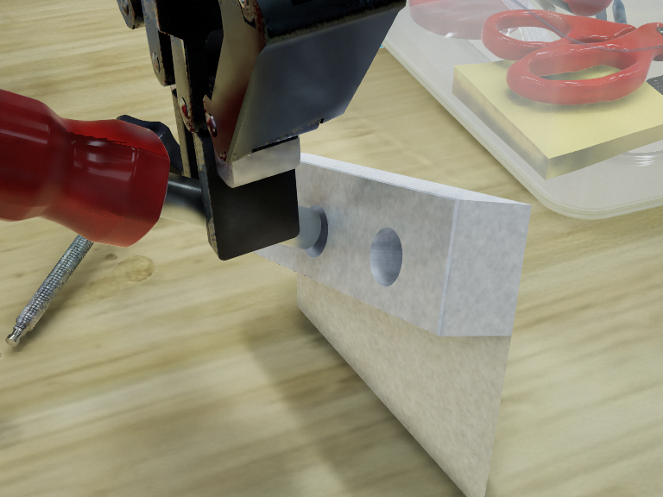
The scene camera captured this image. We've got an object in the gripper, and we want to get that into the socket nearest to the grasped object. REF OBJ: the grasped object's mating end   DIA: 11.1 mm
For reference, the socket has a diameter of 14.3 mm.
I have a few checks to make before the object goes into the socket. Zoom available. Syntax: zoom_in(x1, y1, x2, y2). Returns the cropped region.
zoom_in(260, 190, 360, 290)
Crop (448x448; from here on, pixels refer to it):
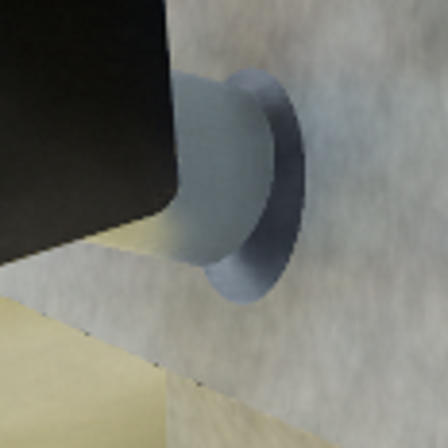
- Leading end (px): [221, 177]
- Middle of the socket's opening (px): [245, 185]
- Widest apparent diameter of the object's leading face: 185 px
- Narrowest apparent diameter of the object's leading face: 109 px
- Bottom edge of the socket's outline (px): [240, 304]
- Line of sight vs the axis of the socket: 61°
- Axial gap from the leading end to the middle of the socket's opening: 2.1 mm
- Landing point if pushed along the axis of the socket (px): [252, 178]
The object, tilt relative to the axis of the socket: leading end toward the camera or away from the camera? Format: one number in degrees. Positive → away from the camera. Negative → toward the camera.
+8
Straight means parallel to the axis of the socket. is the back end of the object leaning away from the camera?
no
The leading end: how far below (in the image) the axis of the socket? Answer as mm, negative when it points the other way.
-0.4
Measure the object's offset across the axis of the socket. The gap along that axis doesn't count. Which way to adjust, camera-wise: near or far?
Far.
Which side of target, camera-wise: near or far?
Near.
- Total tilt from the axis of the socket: 11°
